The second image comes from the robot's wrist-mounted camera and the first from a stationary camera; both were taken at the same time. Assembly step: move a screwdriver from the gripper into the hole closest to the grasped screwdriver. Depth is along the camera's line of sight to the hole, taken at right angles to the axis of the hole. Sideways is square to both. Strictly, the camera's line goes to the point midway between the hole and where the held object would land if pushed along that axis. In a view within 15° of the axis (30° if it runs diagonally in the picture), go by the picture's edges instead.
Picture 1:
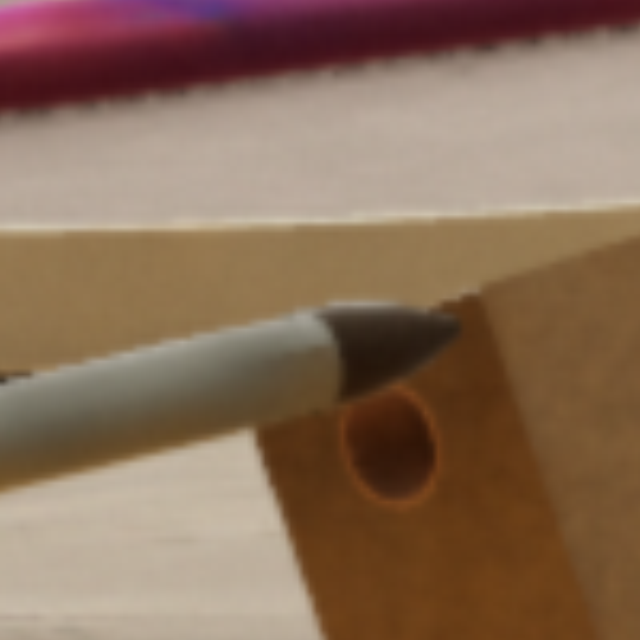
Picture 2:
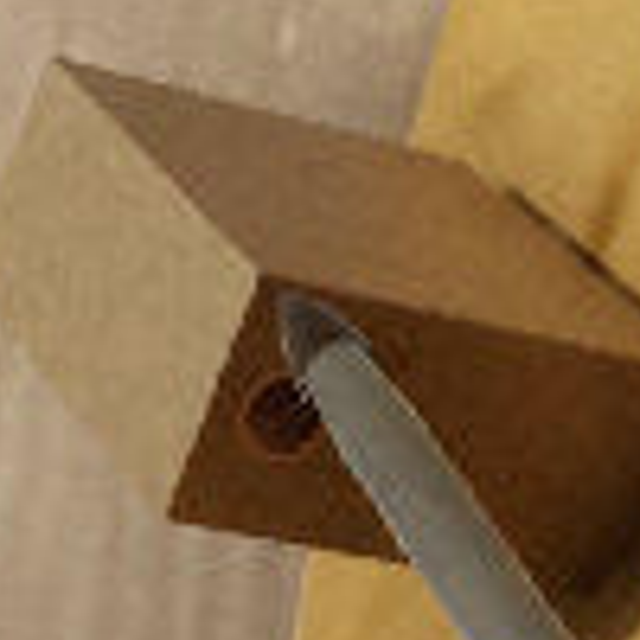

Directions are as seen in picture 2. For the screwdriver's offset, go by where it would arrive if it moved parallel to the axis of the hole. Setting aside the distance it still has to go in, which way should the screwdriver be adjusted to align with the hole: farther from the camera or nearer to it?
Farther
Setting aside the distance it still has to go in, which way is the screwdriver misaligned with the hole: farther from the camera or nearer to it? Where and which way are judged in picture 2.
Nearer
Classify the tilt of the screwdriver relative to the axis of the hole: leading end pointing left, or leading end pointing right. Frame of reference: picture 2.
Right
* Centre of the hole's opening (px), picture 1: [390, 444]
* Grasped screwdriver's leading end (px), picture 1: [452, 327]
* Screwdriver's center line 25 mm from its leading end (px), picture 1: [80, 419]
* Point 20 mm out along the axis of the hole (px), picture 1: [127, 532]
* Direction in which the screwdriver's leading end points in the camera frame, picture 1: [0.66, -0.10, 0.74]
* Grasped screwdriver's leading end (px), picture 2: [288, 299]
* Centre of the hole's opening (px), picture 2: [285, 415]
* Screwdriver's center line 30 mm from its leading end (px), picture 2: [458, 552]
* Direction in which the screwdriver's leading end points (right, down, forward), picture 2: [-0.36, -0.28, 0.89]
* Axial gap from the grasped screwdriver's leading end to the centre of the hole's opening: 2 mm
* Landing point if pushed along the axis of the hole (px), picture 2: [275, 285]
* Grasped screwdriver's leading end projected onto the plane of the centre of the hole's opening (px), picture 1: [480, 318]
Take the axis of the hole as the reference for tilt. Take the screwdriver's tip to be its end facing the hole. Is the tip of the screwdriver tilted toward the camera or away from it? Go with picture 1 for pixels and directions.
toward
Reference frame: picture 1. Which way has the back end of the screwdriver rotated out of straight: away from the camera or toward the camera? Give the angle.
Away from the camera, 5.0°
